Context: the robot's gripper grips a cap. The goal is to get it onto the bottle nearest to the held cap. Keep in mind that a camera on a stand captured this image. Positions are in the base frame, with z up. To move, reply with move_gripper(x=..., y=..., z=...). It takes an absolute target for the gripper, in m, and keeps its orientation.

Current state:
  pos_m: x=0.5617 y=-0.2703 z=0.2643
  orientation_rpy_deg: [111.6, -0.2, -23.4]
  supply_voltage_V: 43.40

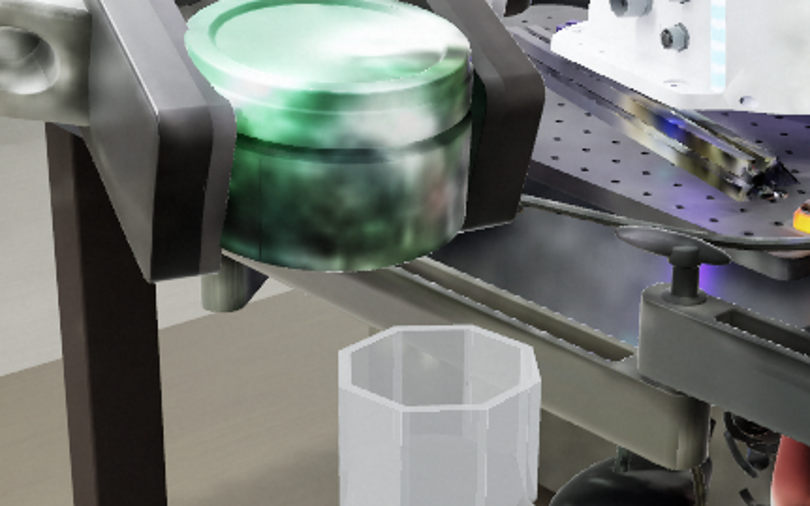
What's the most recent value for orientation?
[111.6, -0.2, -23.4]
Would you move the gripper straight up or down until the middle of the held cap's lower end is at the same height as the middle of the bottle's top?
move_gripper(x=0.5617, y=-0.2703, z=0.2416)
